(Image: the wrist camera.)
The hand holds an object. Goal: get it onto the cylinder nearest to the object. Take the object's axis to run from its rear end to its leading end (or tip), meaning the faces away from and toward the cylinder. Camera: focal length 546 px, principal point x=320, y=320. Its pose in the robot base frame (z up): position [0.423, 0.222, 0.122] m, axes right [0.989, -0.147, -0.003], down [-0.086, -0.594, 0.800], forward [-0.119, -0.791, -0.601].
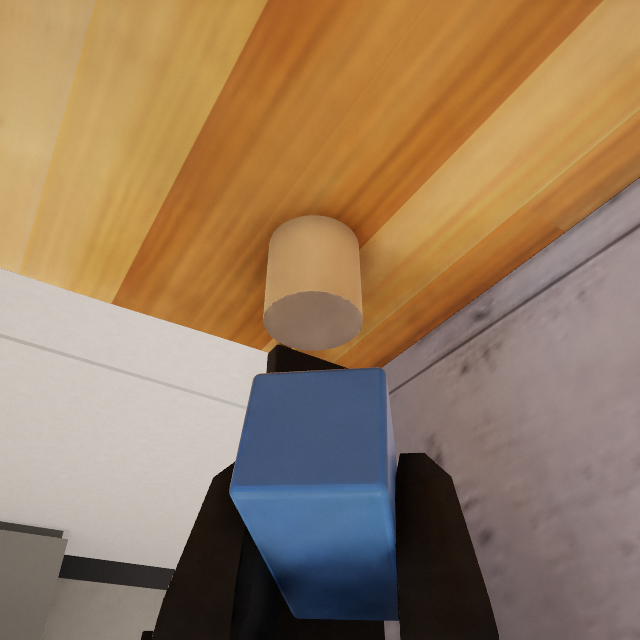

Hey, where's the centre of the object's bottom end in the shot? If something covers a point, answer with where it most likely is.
x=337, y=450

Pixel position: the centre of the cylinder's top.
x=313, y=323

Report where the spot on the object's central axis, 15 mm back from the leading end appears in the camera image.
x=334, y=506

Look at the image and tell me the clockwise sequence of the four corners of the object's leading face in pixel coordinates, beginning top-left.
x=252, y=370, x=385, y=362, x=403, y=512, x=303, y=513

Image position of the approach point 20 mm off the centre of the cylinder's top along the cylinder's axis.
x=312, y=384

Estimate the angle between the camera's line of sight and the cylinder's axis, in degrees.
53

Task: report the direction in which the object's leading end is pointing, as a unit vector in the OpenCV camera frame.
[0.08, -0.66, 0.74]

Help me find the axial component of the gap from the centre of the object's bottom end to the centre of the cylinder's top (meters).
0.0375

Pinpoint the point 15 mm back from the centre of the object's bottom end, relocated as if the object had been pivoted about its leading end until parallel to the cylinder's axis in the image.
x=338, y=511

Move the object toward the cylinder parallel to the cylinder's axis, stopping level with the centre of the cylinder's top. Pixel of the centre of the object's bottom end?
x=335, y=327

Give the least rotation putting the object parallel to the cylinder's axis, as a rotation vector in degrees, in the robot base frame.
[12, 3, 0]

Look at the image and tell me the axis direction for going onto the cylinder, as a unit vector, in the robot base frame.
[0.00, 0.00, -1.00]

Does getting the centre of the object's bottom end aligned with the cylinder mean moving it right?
No

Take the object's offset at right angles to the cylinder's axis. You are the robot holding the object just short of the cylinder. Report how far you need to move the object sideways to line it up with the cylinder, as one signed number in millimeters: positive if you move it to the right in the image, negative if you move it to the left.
-6.4 mm

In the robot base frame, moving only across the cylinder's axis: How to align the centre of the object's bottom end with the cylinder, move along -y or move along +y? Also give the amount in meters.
0.0027 m +y

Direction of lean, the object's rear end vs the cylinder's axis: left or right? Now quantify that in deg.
4° left

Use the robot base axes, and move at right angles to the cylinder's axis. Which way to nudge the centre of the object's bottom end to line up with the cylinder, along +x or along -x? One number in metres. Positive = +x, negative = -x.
-0.0061

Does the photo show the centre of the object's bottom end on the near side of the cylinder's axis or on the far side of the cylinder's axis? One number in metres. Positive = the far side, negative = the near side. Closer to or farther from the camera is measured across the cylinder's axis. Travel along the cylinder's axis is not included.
0.0018

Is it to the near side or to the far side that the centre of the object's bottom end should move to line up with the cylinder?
Near side

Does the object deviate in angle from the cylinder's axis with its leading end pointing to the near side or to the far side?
Far side

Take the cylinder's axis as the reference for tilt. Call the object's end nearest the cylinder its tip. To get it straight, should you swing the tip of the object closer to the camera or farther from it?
closer
